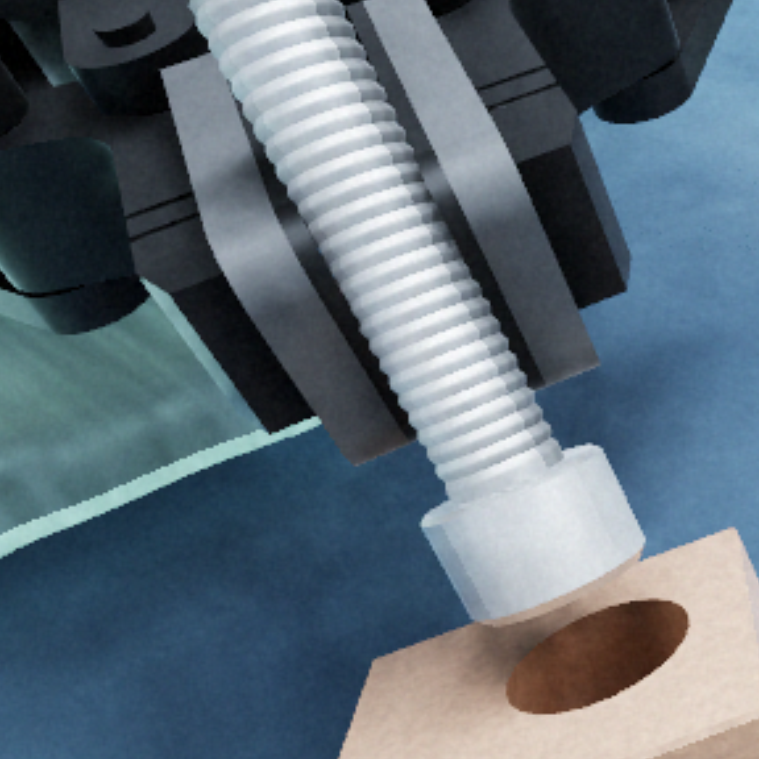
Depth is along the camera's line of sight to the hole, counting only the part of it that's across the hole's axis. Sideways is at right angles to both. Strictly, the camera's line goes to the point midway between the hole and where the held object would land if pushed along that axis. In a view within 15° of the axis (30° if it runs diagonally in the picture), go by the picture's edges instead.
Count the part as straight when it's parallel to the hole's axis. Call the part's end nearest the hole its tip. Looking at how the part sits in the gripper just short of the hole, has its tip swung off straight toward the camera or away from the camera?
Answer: Its tip has swung 12° toward the camera.
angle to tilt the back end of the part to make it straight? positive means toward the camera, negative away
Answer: +12°
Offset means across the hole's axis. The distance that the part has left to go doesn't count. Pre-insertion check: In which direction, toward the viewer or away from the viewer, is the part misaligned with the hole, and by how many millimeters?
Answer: Away from the viewer, 1.9 mm
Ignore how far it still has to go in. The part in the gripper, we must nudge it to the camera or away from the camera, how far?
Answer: To the camera, 1.9 mm.
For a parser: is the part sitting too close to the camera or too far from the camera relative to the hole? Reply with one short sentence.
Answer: It is too far from the camera.
